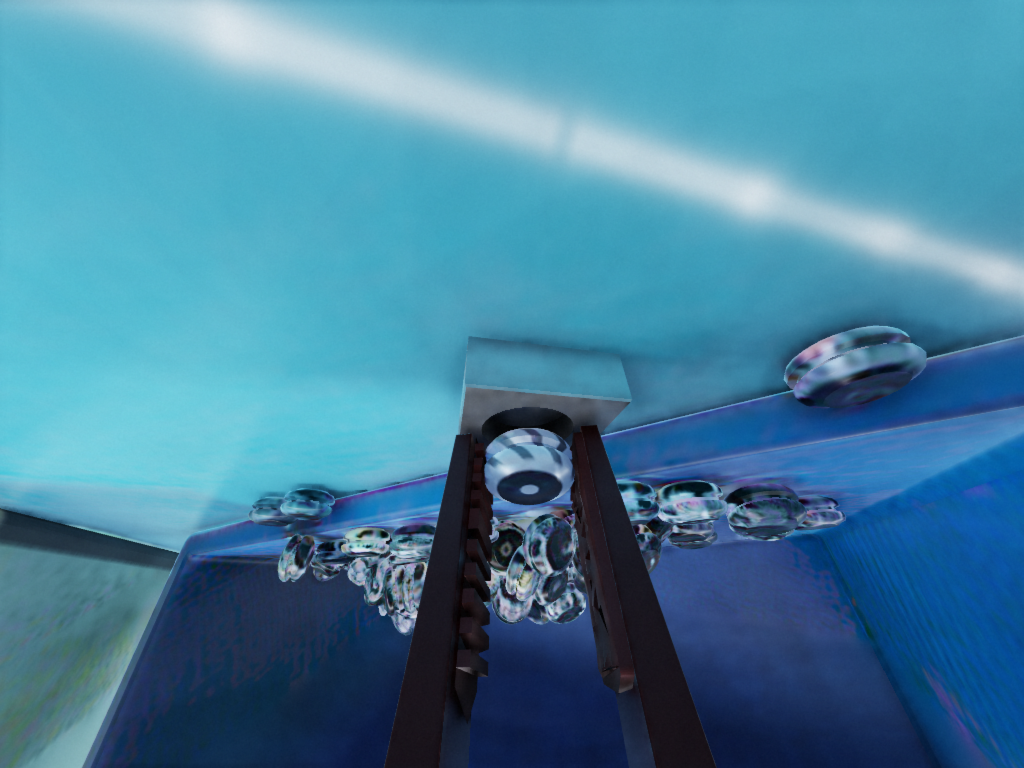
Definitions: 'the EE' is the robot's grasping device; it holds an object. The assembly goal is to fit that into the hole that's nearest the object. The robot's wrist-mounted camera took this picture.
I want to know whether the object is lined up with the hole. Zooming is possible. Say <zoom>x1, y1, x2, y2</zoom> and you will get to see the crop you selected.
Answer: <zoom>440, 390, 590, 540</zoom>
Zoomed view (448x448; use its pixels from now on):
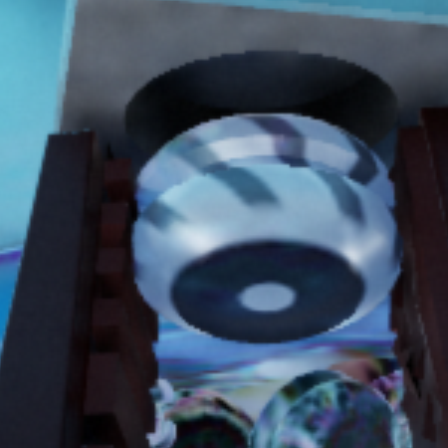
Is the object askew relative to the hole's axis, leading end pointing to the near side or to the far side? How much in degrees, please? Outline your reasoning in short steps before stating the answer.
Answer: If it were straight, the object would be seen about 67° from end-on
It's seen about 54° from end-on
Its back end leans 67 - 54 = 13° to the near side, so its leading end points to the far side
Final answer: far side, 13°
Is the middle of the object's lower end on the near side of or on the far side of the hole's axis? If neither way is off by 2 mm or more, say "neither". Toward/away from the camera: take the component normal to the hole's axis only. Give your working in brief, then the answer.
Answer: Leading end at [261, 173], hole at [261, 121]
Gap along the axis ≈ 2.3 mm
Pushed straight in, it lands at [259, 150]
Its miss has a component of 28.8 px to the far side
Scale that way ≈ 5.02 px/mm
Offset = 28.8 / 5.02 = 5.7 mm
Final answer: far side
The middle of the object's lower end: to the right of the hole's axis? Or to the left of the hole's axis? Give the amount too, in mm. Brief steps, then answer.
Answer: Leading end at [261, 173], hole at [261, 121]
Gap along the axis ≈ 2.3 mm
Pushed straight in, it lands at [259, 150]
Its miss has a component of 2.9 px left
Scale that way ≈ 11.41 px/mm
Offset = 2.9 / 11.41 = 0.3 mm
Final answer: left, 0.3 mm
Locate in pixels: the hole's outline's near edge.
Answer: [257, 51]
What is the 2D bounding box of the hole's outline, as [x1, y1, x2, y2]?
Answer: [123, 50, 399, 177]
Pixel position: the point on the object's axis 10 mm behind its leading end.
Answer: [266, 275]
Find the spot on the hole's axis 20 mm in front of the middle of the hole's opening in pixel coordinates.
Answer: [274, 370]
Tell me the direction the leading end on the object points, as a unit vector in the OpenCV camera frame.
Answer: [-0.01, -0.67, 0.74]
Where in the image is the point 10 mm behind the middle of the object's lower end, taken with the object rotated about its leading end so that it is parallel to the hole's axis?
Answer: [267, 287]
